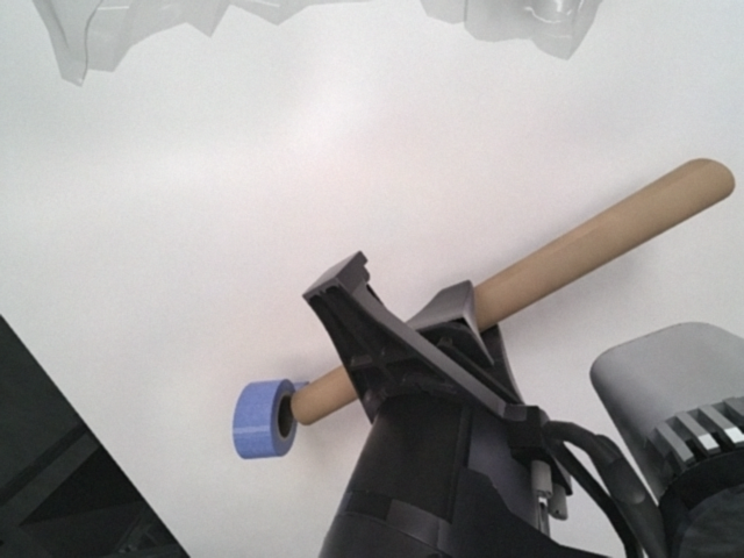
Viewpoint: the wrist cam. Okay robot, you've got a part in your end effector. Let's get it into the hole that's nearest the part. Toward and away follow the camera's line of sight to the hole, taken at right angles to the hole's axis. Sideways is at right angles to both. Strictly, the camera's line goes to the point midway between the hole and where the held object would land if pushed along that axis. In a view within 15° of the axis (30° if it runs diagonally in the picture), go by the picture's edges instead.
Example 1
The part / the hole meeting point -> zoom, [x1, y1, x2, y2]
[240, 350, 370, 480]
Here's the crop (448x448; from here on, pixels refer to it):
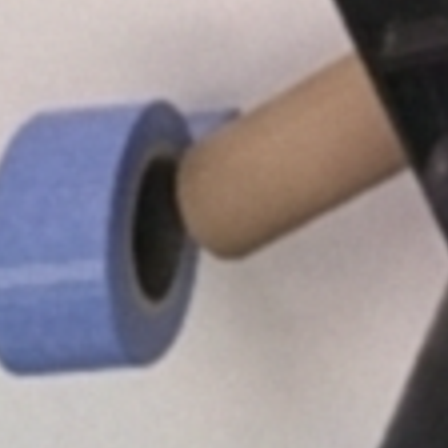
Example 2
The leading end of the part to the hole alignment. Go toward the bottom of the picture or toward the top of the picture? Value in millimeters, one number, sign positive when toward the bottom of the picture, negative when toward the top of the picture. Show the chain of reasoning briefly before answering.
Leading end at (213, 203), hole at (160, 225)
Gap along the axis ≈ 5.3 mm
Pushed straight in, it lands at (189, 205)
Its miss has a component of 17.5 px toward the top of the picture
Scale that way ≈ 5.32 px/mm
Offset = 17.5 / 5.32 = 3.3 mm
So: 3.3
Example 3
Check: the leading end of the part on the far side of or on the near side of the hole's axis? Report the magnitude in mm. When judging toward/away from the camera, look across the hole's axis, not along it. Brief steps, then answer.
Leading end at (213, 203), hole at (160, 225)
Gap along the axis ≈ 5.3 mm
Pushed straight in, it lands at (189, 205)
Its miss has a component of 28.4 px to the far side
Scale that way ≈ 1.81 px/mm
Offset = 28.4 / 1.81 = 15.7 mm
So: far side, 15.7 mm
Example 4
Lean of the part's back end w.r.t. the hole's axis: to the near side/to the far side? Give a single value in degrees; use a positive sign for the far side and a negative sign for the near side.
-20
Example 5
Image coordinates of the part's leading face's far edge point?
(247, 193)
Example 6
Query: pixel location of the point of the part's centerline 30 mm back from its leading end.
(323, 141)
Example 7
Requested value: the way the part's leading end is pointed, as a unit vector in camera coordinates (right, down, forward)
[-0.82, 0.53, 0.22]
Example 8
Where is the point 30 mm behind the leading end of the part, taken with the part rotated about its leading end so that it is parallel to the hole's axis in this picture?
(350, 190)
